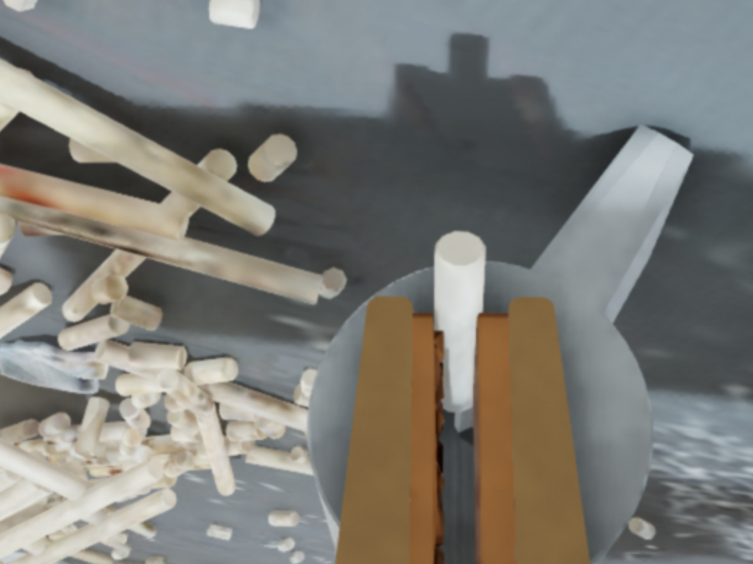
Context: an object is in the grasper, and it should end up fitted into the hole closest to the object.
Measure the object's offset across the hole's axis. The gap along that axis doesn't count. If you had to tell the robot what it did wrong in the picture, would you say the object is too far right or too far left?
I'd say it's too far left.
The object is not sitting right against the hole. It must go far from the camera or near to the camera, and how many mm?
Far from the camera, by 0.8 mm.
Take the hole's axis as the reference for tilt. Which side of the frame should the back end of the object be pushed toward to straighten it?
Right
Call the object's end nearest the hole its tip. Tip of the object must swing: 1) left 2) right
1
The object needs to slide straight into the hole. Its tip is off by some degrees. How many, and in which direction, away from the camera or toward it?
17.8 degrees, toward the camera.
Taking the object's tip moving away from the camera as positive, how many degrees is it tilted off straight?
-17.8°
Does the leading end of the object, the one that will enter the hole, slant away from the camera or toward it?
toward
